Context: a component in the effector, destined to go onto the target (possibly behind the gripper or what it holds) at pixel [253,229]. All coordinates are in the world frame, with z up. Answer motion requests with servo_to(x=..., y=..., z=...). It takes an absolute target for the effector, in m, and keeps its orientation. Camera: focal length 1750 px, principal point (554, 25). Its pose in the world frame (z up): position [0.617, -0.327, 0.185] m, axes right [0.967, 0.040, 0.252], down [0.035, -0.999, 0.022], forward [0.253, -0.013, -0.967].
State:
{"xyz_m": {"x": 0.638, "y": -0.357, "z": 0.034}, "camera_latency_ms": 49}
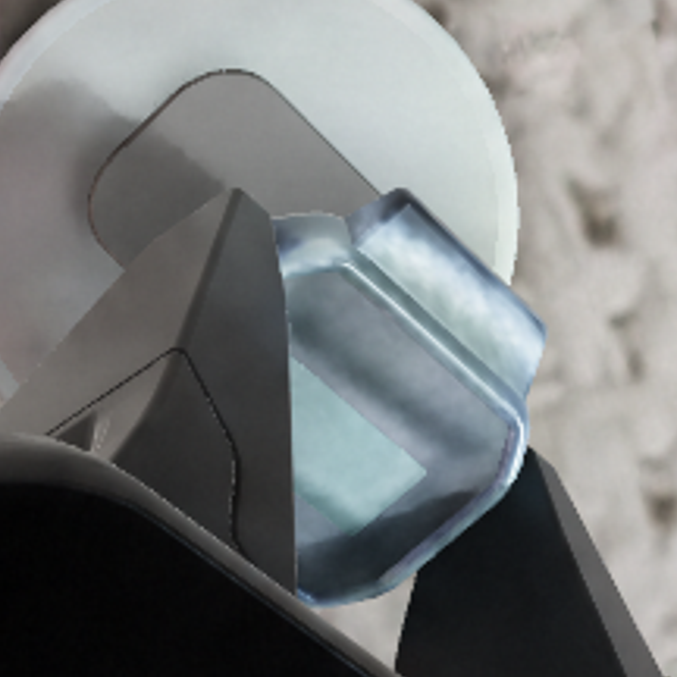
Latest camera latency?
49 ms

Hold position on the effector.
servo_to(x=0.638, y=-0.357, z=0.034)

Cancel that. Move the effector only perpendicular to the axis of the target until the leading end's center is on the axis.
servo_to(x=0.634, y=-0.346, z=0.034)
